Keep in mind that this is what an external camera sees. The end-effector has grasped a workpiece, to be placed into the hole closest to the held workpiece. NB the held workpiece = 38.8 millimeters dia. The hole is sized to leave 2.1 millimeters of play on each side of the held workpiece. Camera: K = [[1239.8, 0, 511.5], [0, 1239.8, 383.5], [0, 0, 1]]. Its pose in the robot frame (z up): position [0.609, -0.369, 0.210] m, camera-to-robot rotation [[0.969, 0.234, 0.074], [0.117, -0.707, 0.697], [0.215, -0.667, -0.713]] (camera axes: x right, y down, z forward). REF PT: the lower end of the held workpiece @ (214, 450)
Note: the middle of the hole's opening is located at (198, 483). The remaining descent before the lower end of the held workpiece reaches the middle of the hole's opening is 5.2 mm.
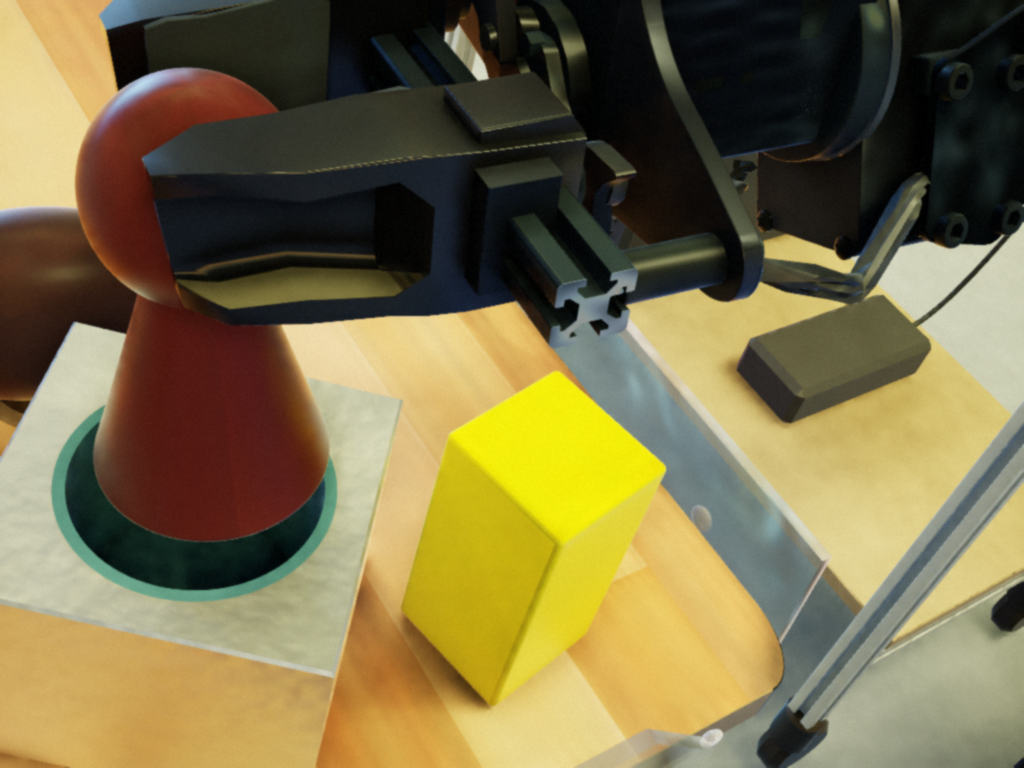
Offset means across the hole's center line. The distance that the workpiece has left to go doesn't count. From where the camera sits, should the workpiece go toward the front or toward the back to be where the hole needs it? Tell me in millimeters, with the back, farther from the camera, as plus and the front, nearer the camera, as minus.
-3.0 mm
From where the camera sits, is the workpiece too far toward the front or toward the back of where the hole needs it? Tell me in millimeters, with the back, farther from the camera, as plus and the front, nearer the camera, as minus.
+3.0 mm
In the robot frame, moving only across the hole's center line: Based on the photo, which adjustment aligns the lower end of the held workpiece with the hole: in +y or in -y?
-y
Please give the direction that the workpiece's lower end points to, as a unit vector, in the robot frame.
[0.09, 0.01, -1.00]
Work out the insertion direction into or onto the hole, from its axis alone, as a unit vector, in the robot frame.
[0.00, 0.00, -1.00]
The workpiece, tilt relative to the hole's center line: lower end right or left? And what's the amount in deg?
Right, 5°
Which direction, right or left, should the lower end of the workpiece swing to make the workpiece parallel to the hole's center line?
Left
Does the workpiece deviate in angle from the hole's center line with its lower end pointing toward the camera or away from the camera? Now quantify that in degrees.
Toward, 1°
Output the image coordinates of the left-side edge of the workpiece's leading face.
(94, 451)
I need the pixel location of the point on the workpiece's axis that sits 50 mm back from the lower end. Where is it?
(197, 222)
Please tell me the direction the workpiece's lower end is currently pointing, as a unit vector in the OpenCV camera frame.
[-0.13, 0.68, 0.72]
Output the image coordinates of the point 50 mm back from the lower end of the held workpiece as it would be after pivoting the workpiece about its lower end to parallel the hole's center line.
(229, 227)
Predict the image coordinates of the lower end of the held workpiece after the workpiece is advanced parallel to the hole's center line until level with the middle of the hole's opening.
(212, 469)
